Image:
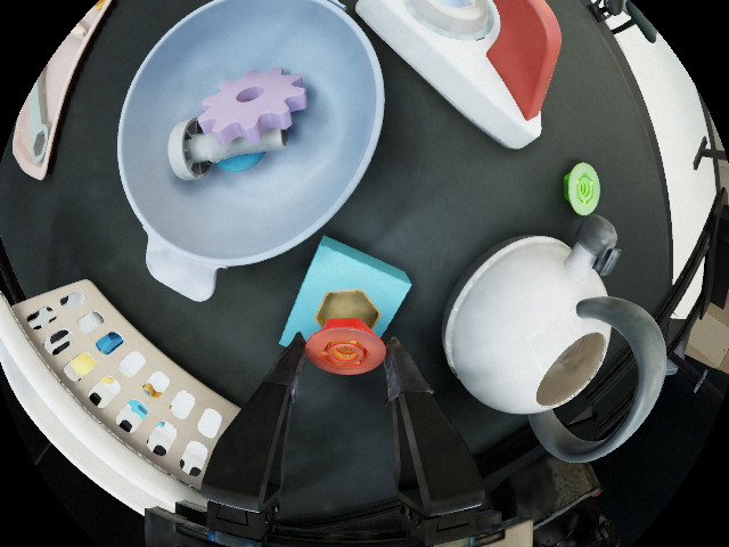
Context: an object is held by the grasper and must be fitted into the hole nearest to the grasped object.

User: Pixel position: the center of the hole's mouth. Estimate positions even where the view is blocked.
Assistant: (347, 316)
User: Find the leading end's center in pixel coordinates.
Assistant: (346, 334)
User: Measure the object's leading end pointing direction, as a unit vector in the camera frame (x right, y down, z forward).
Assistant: [-0.01, -0.60, 0.80]
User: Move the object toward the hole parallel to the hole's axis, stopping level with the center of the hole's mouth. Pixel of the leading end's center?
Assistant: (346, 316)
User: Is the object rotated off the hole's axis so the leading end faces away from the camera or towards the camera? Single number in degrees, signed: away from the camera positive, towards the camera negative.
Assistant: -17
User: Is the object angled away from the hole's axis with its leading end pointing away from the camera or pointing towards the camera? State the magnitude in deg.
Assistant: towards, 17 deg
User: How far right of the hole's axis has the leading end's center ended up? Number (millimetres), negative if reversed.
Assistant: -0.3
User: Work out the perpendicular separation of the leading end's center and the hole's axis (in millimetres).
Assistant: 0.3 mm
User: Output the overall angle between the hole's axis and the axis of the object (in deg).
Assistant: 17 deg
